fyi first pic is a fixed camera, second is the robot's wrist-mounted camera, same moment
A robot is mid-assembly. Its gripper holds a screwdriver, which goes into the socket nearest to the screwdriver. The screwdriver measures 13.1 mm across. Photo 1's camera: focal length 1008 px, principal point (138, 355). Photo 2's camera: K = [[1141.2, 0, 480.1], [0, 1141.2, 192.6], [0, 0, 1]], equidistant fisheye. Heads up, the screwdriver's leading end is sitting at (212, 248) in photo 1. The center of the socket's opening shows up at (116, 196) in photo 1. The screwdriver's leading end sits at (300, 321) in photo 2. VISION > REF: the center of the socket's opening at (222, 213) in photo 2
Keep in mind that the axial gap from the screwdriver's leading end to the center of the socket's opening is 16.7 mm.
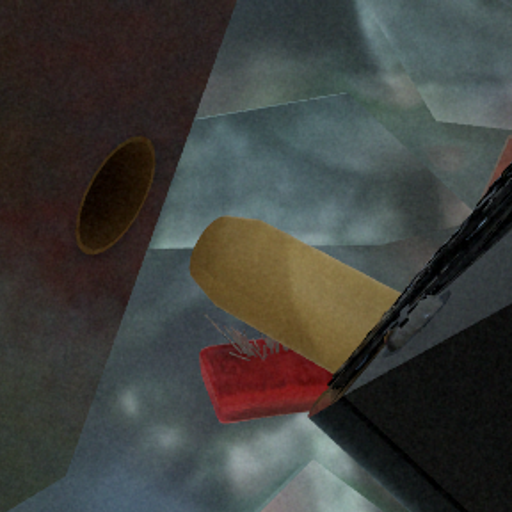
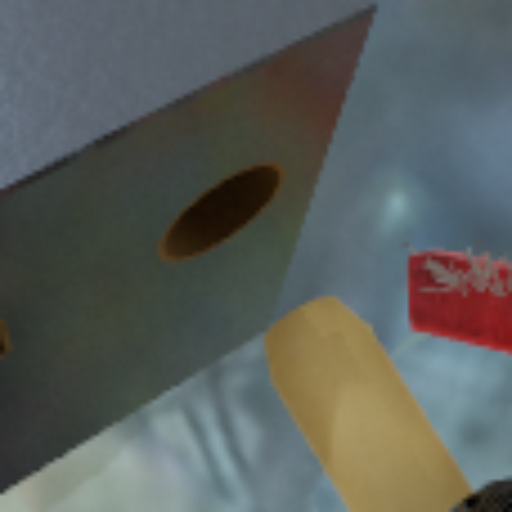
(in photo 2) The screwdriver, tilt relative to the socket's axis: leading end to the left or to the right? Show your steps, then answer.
Leading end at (300, 321)
20 mm back along its center line: (389, 465)
If it were straight, that would be at (404, 457)
The difference has a component of 17.0 px to the left
At about 8.77 px/mm, that's 17.0 / 8.77 = 1.9 mm
Its rear end leans asin(1.9 / 20) = 5° that way, so its leading end points to the right
Final answer: right
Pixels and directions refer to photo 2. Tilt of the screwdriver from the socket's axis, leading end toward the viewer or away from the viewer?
away
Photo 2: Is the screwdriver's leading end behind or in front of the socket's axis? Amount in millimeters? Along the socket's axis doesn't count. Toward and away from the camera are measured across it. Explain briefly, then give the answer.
Photo 2: leading end at (300, 321), socket at (222, 213)
Photo 1: leading end at (212, 248), socket at (116, 196)
Let g be the gap along the axis, d the offset away from photo 2's camera, and s the offset to the right in photo 2
s ≈ -0.2 mm
In photo 2 it looks 15.6 mm out along the axis: 0.94 g + 0.34 d = 15.6
In photo 1 it looks 0.0 mm across the axis (down is positive): 0.75 d - 0.66 s = 0.0
Solving: g = 16.7 mm, d = -0.2 mm
Final answer: in front, 0.2 mm
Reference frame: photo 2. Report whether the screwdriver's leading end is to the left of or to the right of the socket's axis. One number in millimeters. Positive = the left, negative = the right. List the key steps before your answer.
Leading end at (300, 321), socket at (222, 213)
Gap along the axis ≈ 16.7 mm
Pushed straight in, it lands at (220, 213)
Its miss has a component of 1.5 px to the left
Scale that way ≈ 8.2 px/mm
Offset = 1.5 / 8.2 = 0.2 mm
Final answer: 0.2
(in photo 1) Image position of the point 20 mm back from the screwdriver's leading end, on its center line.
(334, 315)
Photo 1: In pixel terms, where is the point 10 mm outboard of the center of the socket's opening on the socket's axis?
(173, 227)
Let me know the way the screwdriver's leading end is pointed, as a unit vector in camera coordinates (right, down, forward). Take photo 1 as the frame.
[-0.75, -0.48, 0.47]
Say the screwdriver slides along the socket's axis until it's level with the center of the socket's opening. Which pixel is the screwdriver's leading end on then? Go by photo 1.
(116, 196)
